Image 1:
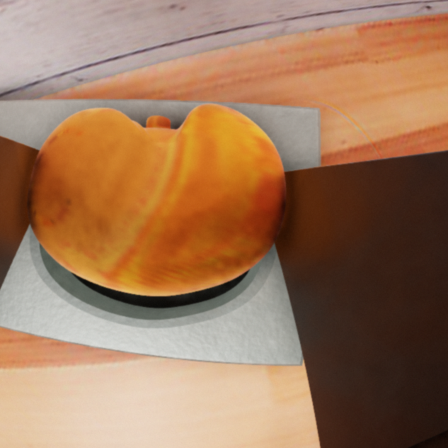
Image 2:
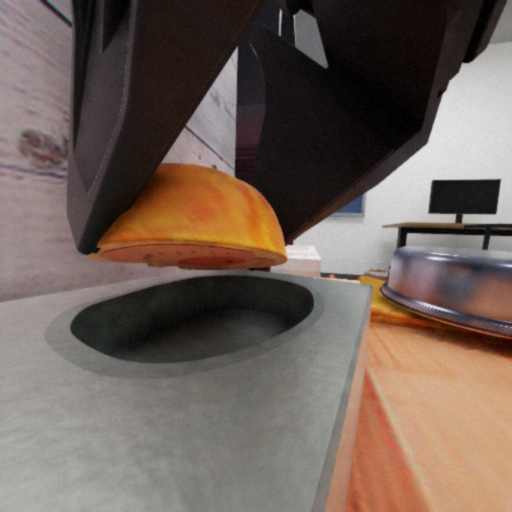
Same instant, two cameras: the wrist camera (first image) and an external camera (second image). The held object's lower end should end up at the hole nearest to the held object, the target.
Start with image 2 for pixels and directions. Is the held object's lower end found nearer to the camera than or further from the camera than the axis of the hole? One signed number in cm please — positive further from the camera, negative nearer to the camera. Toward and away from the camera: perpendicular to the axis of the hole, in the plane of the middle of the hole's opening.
0.8
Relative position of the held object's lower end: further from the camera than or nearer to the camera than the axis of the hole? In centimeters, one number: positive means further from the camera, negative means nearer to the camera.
0.8
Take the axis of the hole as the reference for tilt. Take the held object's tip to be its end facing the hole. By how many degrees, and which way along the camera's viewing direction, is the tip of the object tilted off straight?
14° toward the camera
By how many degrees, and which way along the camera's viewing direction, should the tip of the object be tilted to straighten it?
14° away from the camera
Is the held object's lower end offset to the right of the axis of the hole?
No
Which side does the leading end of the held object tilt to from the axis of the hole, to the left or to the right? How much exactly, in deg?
Right, 1 degree
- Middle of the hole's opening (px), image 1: (147, 232)
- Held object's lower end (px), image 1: (156, 203)
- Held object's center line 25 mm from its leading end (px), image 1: (162, 177)
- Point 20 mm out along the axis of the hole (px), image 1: (132, 234)
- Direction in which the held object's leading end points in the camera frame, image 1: [-0.02, 0.28, 0.96]
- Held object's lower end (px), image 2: (207, 262)
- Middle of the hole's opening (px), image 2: (220, 296)
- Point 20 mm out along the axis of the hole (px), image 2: (221, 226)
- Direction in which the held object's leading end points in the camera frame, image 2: [0.03, 0.99, -0.14]
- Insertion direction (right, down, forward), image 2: [-0.03, 0.99, 0.10]
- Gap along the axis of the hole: 0.9 cm
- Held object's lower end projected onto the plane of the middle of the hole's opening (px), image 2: (206, 290)
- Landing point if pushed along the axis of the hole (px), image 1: (161, 205)
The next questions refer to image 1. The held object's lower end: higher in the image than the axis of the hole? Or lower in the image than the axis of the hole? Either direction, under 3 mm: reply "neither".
Higher
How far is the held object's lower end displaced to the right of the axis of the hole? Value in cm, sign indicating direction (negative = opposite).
0.4
